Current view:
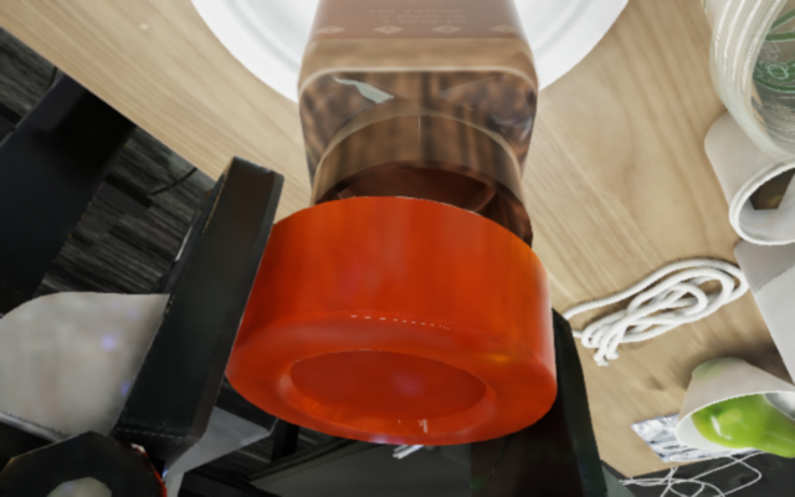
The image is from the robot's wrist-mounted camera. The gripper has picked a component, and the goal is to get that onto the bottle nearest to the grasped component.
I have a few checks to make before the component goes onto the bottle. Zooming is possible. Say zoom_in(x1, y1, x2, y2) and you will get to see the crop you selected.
zoom_in(200, 67, 630, 497)
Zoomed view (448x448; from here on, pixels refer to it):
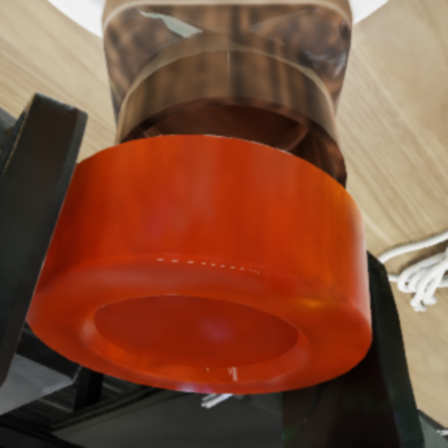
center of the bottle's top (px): (226, 191)
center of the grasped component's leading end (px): (205, 236)
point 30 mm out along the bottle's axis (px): (227, 375)
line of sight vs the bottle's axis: 47°
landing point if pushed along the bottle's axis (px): (206, 189)
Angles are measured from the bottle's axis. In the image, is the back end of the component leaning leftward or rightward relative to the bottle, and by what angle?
Leftward, 4°
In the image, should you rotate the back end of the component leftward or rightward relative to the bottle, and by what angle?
Rightward, 4°
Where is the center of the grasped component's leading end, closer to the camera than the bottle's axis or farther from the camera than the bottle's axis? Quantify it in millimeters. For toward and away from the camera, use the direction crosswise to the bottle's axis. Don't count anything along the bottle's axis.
0.5 mm closer
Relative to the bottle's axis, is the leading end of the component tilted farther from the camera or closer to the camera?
closer
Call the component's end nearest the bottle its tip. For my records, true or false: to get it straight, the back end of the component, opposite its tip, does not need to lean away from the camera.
True
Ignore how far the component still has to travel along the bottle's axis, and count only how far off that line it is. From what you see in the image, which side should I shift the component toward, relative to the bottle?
The right
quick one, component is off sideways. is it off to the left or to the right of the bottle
to the left
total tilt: 7°
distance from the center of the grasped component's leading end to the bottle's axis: 3.1 mm
